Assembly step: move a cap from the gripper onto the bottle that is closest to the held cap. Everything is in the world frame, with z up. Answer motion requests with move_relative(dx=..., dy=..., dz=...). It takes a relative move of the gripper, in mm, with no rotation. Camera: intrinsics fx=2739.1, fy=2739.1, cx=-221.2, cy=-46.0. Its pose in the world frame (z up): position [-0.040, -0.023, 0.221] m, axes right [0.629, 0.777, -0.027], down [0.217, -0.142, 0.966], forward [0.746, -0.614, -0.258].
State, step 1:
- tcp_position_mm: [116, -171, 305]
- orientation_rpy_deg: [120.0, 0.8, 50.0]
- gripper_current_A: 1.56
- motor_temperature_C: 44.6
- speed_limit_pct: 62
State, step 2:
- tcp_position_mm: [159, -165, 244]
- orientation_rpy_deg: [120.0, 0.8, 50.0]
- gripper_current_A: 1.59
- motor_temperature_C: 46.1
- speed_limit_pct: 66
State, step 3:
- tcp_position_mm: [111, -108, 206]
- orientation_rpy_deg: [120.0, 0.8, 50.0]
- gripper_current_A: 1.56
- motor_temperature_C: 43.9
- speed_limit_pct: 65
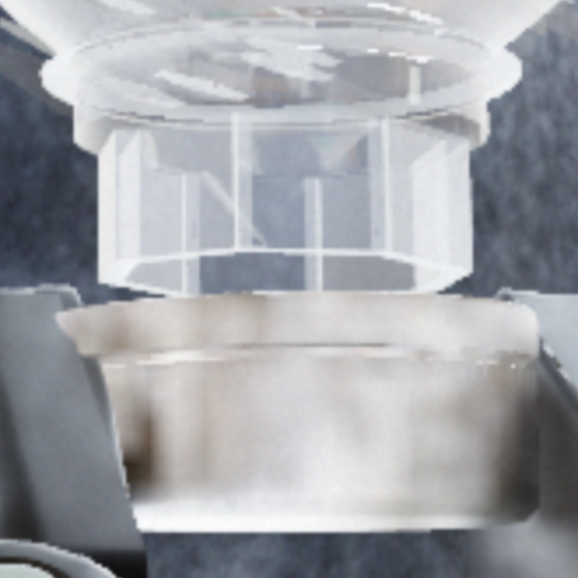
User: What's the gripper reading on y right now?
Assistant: -108 mm
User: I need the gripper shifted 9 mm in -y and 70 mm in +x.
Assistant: move_relative(dx=70, dy=-9, dz=0)
